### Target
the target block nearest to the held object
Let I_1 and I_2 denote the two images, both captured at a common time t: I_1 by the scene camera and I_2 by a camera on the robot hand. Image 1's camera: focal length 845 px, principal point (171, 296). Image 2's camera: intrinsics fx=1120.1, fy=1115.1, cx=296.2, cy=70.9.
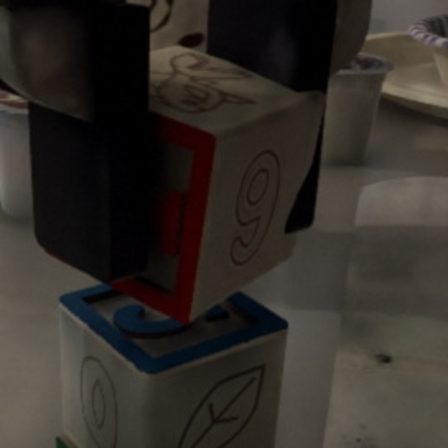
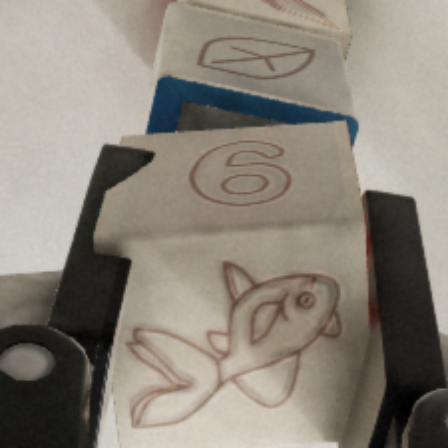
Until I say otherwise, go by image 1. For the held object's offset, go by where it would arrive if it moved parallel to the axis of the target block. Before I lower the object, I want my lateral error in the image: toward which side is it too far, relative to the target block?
The left.

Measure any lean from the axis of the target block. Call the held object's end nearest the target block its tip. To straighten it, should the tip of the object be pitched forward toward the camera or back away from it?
The tip should be pitched forward toward the camera.

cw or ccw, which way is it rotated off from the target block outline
ccw

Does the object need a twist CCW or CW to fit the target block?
It needs an 18° twist CW.

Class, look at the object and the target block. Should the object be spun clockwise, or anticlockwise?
clockwise

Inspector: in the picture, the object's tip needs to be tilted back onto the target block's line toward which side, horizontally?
Right

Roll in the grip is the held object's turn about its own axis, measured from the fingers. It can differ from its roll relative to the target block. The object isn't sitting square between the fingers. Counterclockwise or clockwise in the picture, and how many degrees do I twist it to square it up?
Clockwise, 15°
